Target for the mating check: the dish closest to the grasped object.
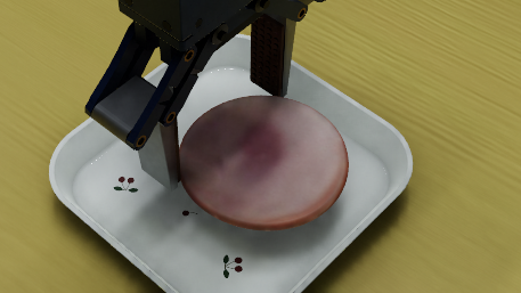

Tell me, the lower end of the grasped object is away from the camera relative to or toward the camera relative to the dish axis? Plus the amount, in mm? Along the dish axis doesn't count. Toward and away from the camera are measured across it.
toward, 4 mm
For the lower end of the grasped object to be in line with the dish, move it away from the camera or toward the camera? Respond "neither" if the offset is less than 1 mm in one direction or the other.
away
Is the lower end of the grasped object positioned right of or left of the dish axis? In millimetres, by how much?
right, 16 mm
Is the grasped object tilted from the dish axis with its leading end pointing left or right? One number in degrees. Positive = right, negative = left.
-1
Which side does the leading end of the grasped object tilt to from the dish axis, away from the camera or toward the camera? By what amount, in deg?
toward, 1 deg
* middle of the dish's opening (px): (230, 161)
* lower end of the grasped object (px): (262, 161)
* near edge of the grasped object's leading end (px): (263, 233)
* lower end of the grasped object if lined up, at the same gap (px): (230, 155)
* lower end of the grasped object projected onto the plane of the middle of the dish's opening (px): (262, 168)
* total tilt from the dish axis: 1 deg
